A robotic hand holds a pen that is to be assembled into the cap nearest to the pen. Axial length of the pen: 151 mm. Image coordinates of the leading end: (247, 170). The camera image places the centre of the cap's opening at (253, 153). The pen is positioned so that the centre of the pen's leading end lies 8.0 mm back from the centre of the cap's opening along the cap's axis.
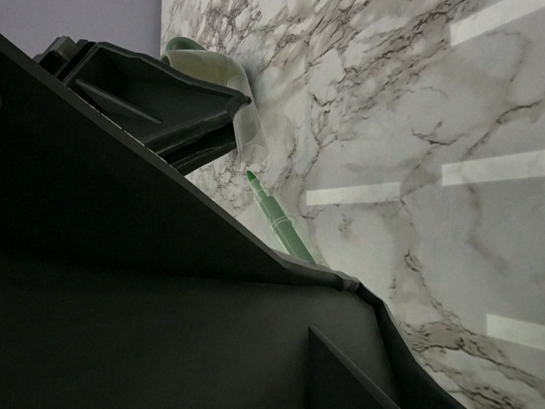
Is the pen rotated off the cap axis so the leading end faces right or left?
Left
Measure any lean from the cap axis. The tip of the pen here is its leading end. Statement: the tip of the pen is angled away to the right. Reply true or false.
false
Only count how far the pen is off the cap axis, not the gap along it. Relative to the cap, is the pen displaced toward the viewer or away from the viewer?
Toward the viewer
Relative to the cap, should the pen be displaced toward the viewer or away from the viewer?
Away from the viewer
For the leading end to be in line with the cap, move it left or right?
Right
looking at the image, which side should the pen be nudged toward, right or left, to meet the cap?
right
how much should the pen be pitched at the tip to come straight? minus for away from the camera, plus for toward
+4°
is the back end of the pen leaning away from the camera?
no
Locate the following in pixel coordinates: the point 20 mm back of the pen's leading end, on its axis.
(272, 211)
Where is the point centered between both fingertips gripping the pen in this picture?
(300, 283)
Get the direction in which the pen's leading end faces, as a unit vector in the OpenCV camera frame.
[-0.42, -0.65, 0.63]
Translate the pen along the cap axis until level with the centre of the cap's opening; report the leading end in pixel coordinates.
(243, 154)
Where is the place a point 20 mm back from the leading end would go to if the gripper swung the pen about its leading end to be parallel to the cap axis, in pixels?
(258, 218)
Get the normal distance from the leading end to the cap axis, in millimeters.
3.4
